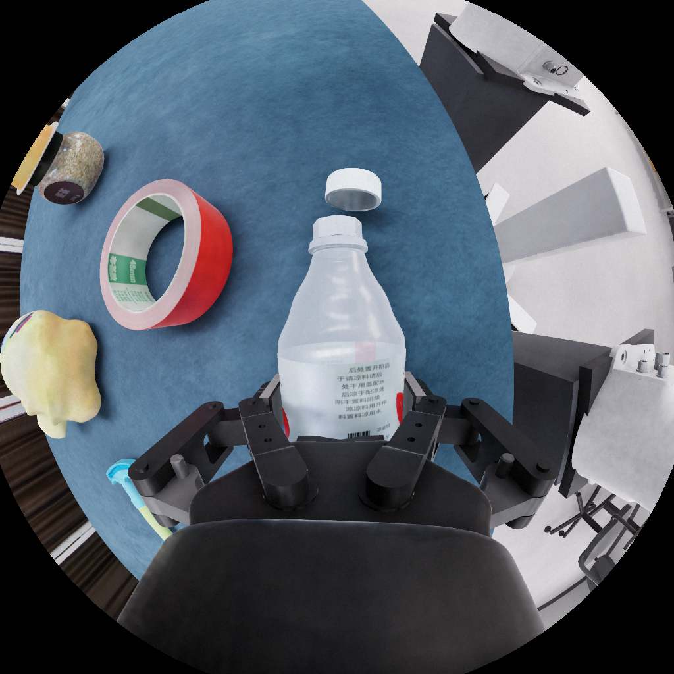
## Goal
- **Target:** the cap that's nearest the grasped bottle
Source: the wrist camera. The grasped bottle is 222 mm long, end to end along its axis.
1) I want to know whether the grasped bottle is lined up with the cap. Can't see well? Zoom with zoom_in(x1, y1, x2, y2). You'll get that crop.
zoom_in(190, 150, 460, 420)
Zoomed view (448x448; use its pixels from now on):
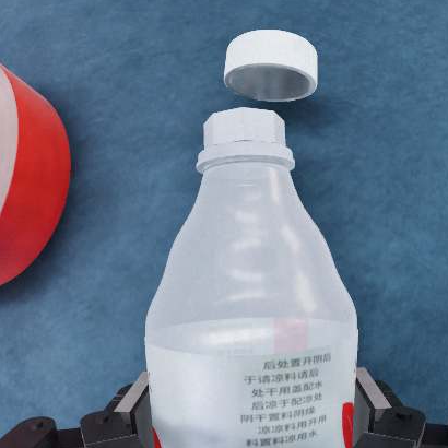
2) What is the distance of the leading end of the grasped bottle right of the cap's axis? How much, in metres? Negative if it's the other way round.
-0.0078
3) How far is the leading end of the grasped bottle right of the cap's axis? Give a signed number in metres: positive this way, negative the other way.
-0.0078
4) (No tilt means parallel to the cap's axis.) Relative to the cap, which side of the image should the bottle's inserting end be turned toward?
Right
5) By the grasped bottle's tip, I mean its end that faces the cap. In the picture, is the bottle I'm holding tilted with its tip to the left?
Yes
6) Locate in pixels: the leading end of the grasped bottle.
(244, 121)
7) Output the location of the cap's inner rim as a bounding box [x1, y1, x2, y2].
[229, 65, 310, 99]
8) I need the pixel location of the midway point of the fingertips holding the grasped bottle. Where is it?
(254, 395)
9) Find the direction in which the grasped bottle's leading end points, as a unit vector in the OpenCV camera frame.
[-0.03, -0.99, -0.11]
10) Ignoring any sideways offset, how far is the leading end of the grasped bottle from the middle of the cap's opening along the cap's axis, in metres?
0.0154 m
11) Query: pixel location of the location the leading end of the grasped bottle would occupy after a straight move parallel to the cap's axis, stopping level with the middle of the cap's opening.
(247, 81)
